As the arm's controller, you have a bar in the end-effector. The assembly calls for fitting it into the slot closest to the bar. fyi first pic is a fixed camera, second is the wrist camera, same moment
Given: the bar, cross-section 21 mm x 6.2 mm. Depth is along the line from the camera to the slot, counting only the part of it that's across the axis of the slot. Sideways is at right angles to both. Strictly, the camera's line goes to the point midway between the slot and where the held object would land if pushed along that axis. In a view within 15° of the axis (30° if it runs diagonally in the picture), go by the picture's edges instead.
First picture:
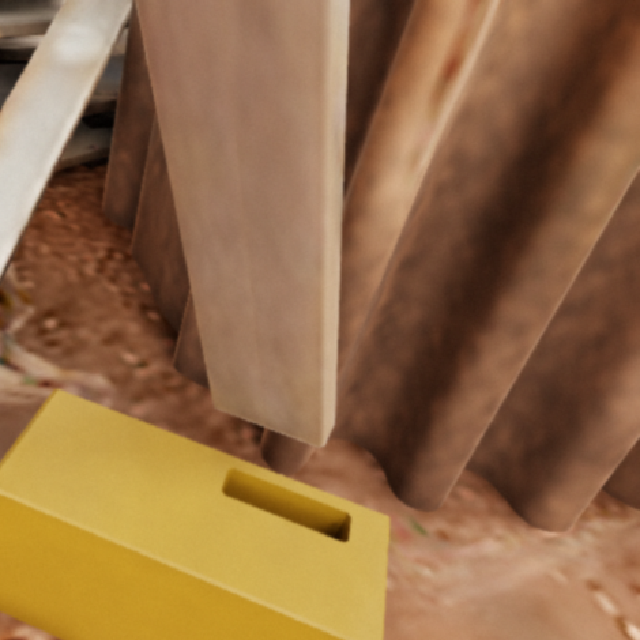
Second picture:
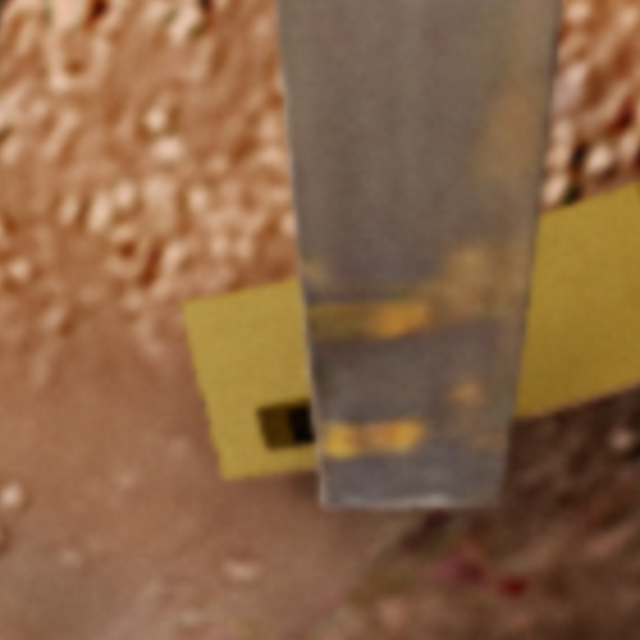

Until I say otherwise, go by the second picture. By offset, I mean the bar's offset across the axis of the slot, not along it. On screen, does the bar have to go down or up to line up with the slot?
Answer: Up

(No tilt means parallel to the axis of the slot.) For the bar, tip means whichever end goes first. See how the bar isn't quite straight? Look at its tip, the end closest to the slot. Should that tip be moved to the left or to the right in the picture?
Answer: Right

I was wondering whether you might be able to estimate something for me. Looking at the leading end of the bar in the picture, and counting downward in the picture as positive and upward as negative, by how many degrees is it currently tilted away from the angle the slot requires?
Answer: +24°

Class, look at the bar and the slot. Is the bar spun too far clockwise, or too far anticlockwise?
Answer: clockwise

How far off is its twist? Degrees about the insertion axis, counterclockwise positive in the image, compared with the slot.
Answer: -12

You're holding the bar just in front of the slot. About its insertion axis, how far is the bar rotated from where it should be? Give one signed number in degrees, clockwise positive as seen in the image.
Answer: +12°

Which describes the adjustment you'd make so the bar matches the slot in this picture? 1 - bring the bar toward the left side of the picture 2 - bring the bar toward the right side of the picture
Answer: 1
